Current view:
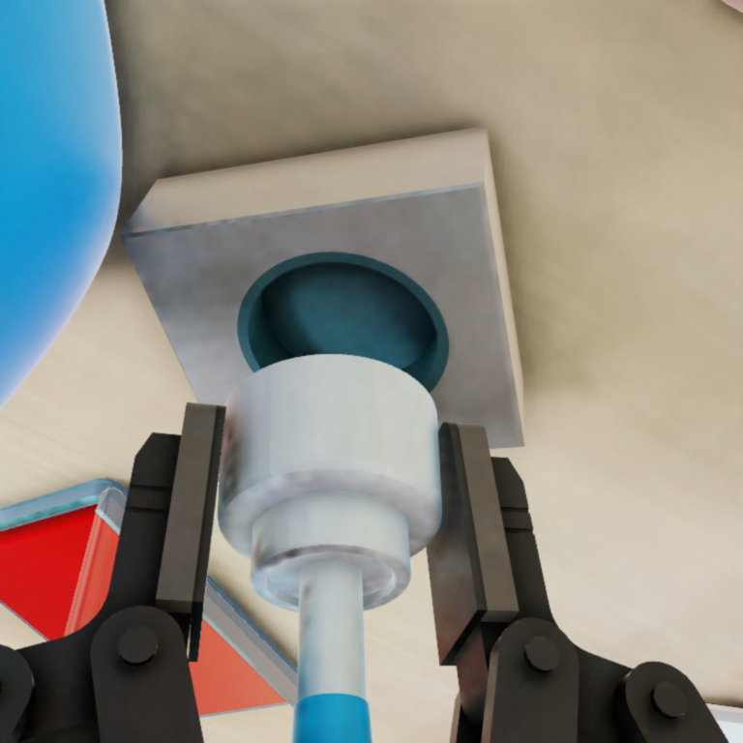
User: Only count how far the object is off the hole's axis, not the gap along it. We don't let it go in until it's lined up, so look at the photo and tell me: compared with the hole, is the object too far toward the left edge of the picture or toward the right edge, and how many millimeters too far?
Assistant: Toward the right edge, 1 mm
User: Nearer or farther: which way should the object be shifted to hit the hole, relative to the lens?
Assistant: Farther
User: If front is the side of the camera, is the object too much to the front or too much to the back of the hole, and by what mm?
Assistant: Too much to the front, 3 mm.
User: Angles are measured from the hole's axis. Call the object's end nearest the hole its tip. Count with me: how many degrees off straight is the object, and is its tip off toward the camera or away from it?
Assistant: 8 degrees, toward the camera.
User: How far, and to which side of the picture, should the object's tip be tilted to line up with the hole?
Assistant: 11° to the right
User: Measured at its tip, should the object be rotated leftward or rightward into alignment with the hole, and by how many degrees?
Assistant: Rightward, 11°
